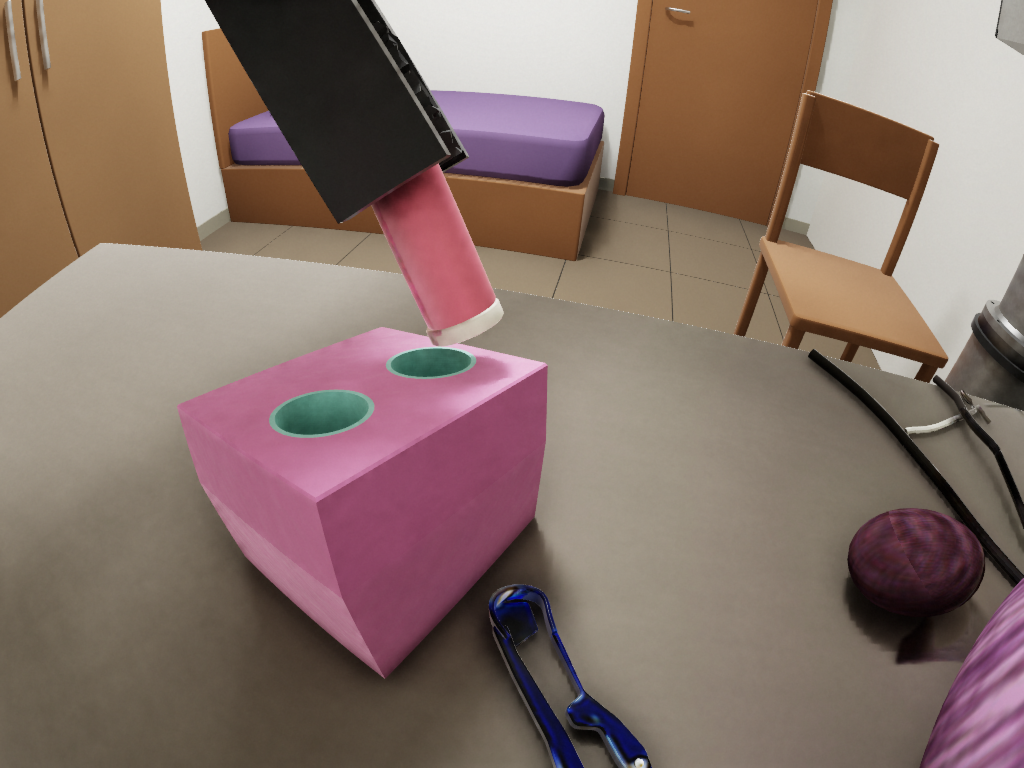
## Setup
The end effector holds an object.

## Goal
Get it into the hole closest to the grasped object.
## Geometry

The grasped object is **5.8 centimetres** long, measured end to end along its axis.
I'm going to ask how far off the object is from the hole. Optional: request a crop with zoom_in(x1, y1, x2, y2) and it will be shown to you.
zoom_in(300, 90, 620, 410)
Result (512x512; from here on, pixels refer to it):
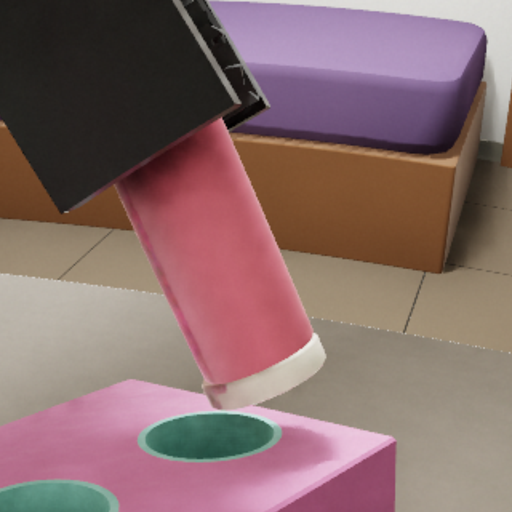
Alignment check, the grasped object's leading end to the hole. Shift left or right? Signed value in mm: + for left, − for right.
11
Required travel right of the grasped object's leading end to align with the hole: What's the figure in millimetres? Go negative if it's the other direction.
-11
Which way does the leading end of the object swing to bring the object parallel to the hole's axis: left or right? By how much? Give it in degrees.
21 degrees left
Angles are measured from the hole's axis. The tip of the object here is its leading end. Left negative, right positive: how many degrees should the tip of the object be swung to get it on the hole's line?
-21°
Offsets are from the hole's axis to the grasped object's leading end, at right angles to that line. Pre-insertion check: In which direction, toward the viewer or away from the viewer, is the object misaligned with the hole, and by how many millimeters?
Toward the viewer, 5 mm
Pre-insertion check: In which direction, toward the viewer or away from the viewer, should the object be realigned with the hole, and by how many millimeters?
Away from the viewer, 5 mm
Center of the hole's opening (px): (209,434)
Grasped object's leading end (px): (268,381)
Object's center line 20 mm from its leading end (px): (219,272)
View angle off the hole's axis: 70 degrees
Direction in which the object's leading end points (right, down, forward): [0.37, 0.85, 0.38]
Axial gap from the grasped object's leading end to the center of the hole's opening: 10 mm
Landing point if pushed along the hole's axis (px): (270,440)
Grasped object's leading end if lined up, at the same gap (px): (205,377)
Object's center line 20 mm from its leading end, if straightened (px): (264,262)
